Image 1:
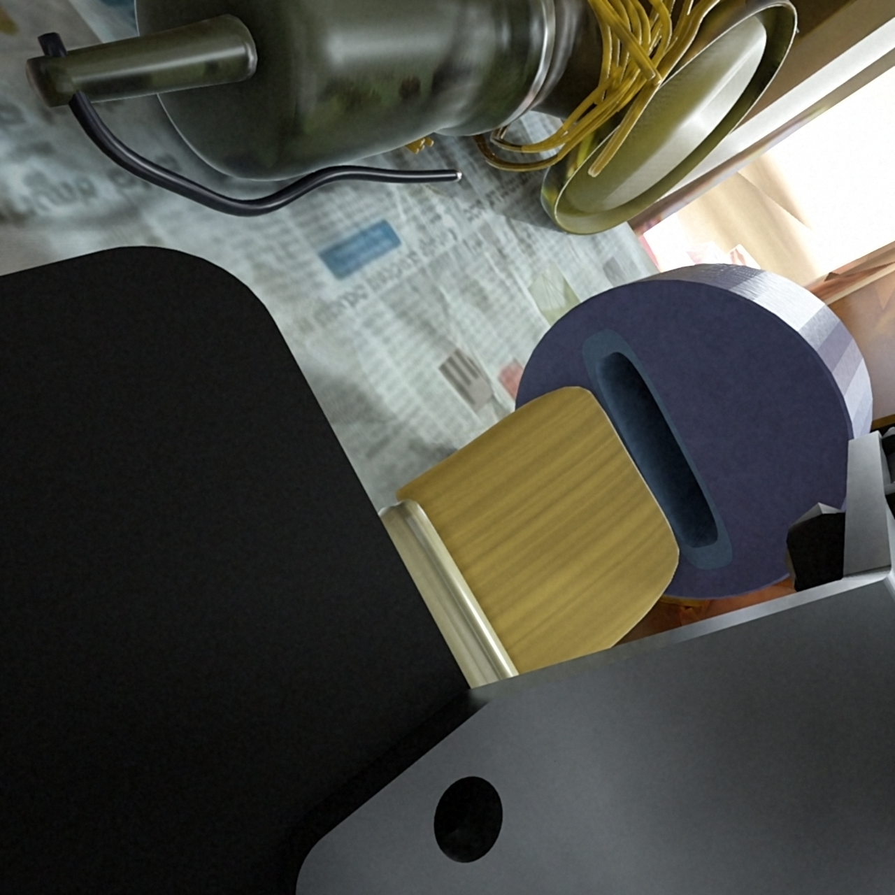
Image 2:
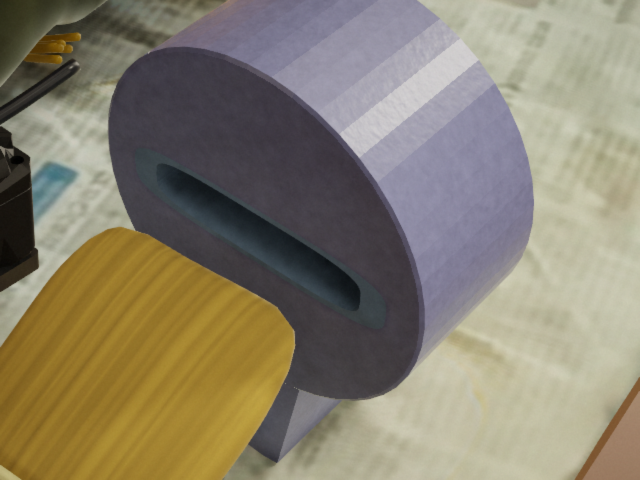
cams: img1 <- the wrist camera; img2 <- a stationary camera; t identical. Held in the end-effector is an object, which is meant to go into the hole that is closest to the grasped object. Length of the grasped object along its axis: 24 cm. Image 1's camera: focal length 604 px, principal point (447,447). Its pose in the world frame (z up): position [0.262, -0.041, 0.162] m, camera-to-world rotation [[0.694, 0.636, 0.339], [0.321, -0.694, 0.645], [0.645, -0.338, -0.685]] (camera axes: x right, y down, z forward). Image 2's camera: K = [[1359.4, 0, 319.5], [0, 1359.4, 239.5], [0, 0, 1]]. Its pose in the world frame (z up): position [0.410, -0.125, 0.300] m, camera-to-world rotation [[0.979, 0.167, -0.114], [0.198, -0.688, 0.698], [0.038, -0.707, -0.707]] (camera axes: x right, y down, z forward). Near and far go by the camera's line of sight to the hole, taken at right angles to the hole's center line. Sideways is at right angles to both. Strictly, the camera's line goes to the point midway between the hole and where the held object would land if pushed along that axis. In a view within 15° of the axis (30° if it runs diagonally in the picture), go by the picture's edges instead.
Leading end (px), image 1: (635,468)
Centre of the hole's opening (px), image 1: (655,451)
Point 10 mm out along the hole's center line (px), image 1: (642,463)
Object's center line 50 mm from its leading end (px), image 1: (495,573)
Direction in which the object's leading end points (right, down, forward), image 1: [0.77, -0.46, 0.43]
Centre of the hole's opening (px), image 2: (254,235)
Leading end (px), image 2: (211,269)
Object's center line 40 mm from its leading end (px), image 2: (99,417)
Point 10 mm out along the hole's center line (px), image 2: (224,259)
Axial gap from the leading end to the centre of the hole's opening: 14.3 mm
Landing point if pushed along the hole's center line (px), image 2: (253,235)
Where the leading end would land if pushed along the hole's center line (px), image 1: (655,451)
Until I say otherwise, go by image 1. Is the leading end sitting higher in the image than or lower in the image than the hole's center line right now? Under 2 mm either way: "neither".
neither
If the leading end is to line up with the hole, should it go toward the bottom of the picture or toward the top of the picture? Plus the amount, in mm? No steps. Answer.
0.0 mm
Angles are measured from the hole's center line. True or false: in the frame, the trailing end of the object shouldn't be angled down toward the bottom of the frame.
True
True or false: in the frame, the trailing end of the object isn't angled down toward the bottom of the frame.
False
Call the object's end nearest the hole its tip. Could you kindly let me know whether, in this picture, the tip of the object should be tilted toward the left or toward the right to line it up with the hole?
The tip should be tilted toward the left.
